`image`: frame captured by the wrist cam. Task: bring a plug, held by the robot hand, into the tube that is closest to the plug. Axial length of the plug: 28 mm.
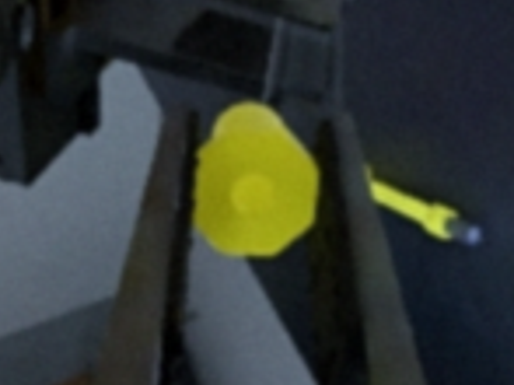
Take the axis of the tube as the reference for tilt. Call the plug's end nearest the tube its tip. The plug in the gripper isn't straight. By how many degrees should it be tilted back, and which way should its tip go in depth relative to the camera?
22°, tip toward the camera
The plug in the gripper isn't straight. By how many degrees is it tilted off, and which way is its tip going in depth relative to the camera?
22°, tip away from the camera
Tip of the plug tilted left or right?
Left
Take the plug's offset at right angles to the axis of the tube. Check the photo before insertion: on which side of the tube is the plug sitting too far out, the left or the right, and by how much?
The left, 11.2 mm
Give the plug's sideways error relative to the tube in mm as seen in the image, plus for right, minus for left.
-11.2 mm
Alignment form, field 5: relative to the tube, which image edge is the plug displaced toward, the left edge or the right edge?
Left edge
